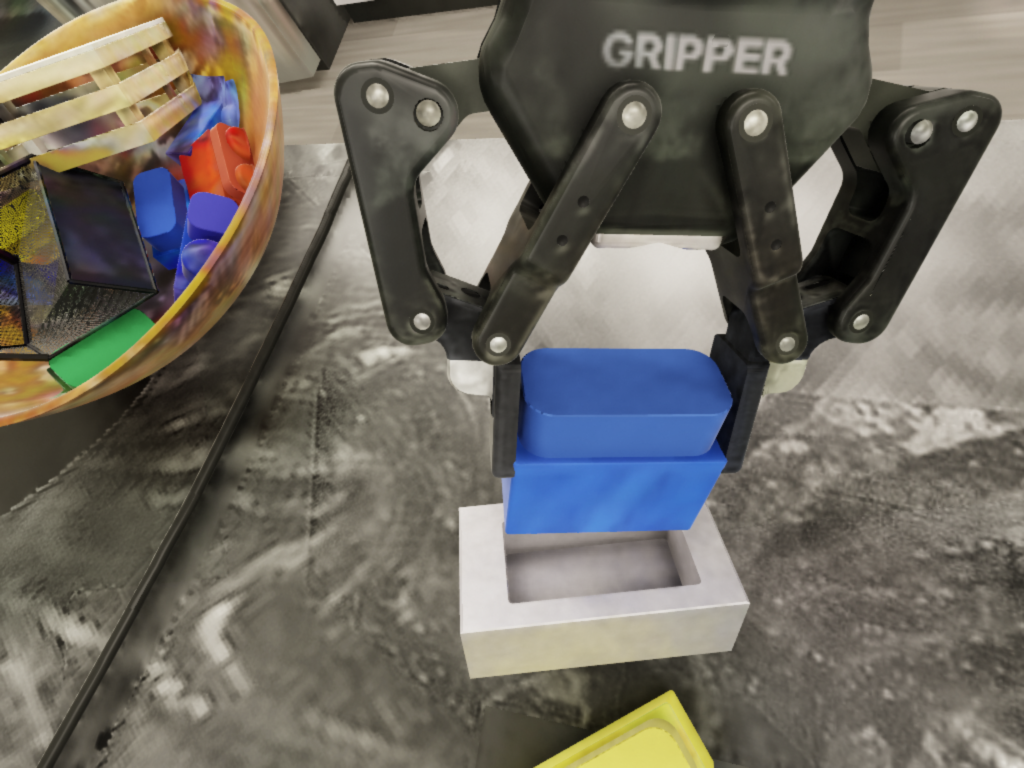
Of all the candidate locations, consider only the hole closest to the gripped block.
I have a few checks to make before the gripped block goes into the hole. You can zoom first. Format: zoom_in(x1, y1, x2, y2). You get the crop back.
zoom_in(470, 300, 810, 640)
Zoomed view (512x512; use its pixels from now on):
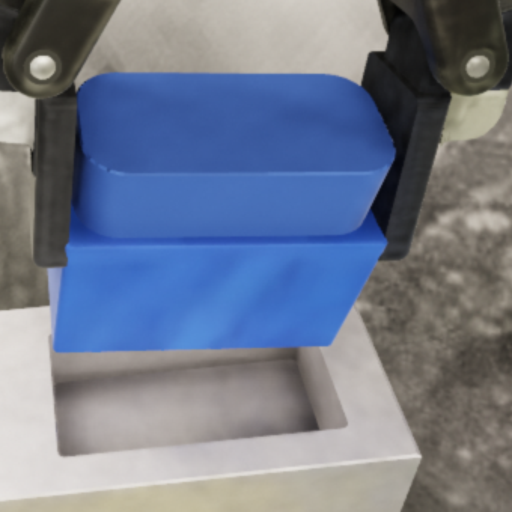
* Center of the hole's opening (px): (189, 377)
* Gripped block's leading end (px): (183, 290)
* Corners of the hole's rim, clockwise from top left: (47, 333), (305, 308), (349, 427), (57, 457)
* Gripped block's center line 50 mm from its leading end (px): (227, 141)
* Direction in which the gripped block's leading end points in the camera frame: [-0.07, 0.70, 0.71]
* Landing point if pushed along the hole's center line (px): (181, 339)
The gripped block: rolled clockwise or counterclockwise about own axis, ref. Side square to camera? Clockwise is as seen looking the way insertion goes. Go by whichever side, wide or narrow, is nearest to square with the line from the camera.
Counterclockwise
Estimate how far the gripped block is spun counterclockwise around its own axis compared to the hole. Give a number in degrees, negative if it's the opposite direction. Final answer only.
-1
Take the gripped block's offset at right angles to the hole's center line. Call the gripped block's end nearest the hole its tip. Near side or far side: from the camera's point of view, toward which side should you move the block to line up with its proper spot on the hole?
Near side
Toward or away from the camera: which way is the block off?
Away from the camera
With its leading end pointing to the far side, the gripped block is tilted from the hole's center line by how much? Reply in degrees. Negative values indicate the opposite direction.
+5
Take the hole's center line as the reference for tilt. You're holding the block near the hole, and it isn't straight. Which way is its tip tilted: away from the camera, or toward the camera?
away
